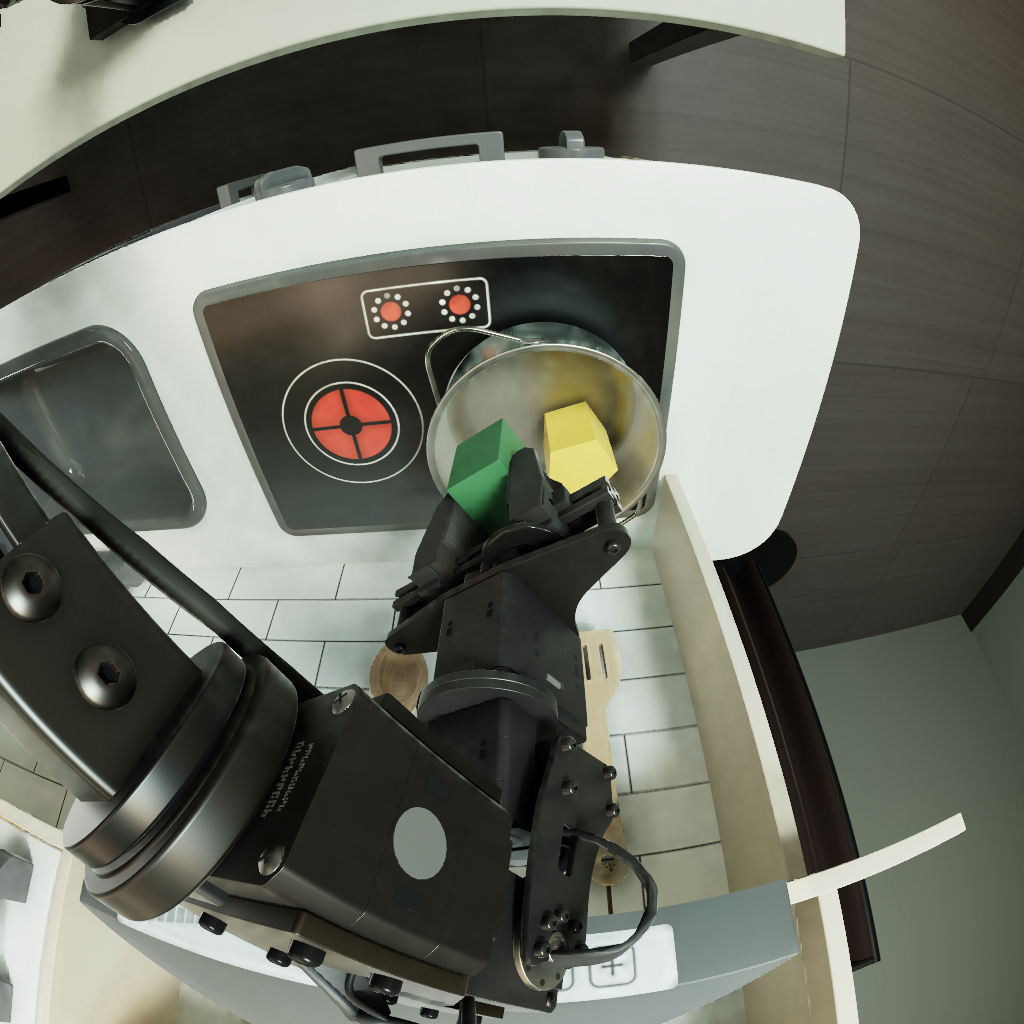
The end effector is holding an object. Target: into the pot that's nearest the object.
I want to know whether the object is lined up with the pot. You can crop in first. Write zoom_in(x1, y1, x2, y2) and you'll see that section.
zoom_in(200, 200, 720, 720)
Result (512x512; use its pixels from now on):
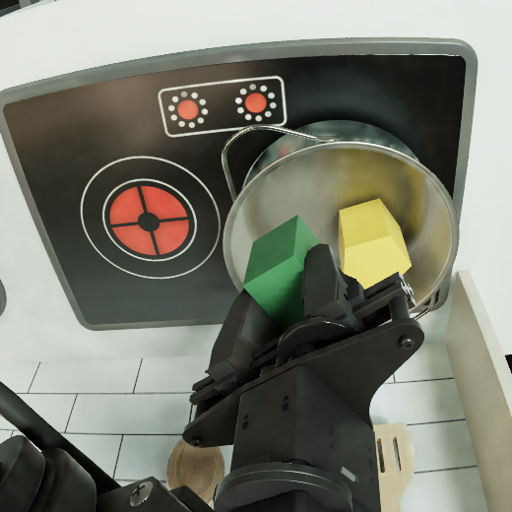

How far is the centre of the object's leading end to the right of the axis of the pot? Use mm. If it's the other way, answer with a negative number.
-21.6

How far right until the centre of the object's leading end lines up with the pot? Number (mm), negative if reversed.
21.6

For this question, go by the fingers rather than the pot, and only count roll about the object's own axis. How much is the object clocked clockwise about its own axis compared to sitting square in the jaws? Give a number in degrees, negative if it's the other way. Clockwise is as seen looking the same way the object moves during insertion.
2

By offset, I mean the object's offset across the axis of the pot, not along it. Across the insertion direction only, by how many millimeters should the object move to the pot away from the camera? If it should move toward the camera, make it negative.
+7.6 mm

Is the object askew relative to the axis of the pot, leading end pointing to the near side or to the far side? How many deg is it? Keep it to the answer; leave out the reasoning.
5° to the far side

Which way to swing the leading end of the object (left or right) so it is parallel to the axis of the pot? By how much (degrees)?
3° left

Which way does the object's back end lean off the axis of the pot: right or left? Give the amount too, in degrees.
3° left

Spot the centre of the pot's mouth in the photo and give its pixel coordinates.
[343, 252]

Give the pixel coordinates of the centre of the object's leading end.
[299, 257]

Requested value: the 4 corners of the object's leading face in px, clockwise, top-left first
[252, 241], [298, 213], [344, 273], [300, 297]

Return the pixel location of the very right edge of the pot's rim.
[453, 244]

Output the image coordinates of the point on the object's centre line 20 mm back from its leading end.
[297, 281]

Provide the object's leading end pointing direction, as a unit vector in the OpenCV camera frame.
[0.03, -0.61, 0.79]

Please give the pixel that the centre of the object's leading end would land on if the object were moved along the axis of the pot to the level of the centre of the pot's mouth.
[298, 243]
